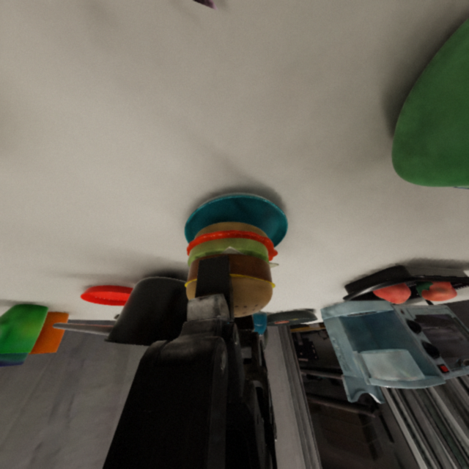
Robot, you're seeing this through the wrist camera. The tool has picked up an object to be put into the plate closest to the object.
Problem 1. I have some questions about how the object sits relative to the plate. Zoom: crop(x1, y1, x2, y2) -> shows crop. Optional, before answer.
crop(120, 130, 350, 360)
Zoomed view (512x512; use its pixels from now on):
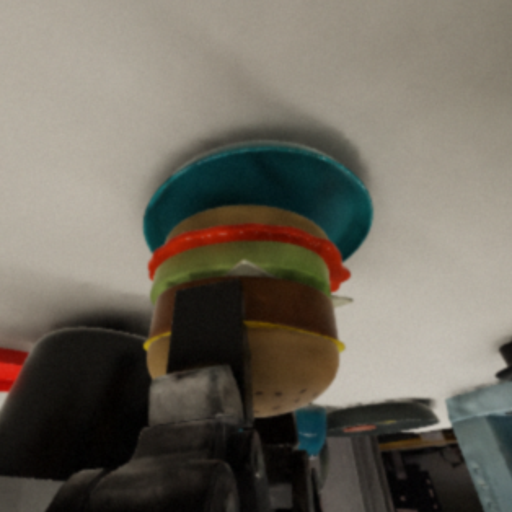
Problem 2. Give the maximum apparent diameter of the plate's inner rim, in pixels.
223 px
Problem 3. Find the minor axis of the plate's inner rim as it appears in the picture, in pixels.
137 px
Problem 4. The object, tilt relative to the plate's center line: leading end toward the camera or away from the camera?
Toward
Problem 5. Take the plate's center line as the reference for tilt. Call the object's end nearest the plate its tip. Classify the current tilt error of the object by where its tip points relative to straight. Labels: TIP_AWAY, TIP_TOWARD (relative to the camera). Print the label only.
TIP_TOWARD
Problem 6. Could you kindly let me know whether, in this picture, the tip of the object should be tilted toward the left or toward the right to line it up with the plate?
The tip should be tilted toward the left.
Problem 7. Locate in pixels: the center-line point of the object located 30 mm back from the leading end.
(247, 318)
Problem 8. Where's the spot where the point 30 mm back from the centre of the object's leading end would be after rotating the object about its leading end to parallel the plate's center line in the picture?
(254, 316)
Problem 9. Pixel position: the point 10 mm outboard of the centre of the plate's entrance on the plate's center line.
(261, 257)
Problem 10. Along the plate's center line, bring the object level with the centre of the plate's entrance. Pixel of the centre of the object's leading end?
(249, 241)
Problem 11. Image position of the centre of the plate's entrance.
(259, 239)
